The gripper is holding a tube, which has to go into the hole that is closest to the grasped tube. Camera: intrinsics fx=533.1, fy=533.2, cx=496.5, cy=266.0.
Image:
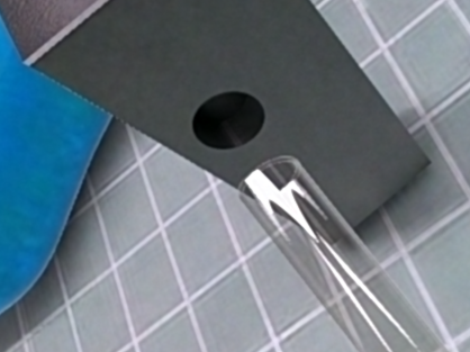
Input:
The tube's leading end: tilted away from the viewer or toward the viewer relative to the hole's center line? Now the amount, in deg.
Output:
Toward, 14°
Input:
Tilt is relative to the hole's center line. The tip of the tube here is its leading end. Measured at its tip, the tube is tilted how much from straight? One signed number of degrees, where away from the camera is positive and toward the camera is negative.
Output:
-14°
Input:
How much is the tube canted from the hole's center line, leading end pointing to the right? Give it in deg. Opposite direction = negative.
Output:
-4
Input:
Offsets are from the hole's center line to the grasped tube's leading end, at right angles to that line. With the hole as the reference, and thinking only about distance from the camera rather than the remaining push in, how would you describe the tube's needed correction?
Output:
Closer to the camera
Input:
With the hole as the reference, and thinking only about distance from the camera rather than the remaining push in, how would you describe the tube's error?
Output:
Further from the camera than the target
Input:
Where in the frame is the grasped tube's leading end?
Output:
(268, 179)
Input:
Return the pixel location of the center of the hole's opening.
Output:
(230, 121)
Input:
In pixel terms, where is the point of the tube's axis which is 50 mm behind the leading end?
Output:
(375, 315)
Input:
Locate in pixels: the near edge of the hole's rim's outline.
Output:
(212, 96)
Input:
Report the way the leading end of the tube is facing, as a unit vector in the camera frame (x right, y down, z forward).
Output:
[-0.63, -0.77, 0.10]
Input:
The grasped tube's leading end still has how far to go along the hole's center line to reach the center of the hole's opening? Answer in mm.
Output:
22 mm
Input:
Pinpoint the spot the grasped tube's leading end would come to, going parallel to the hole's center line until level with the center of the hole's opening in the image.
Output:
(235, 129)
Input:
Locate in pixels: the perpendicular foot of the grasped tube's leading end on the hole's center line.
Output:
(264, 171)
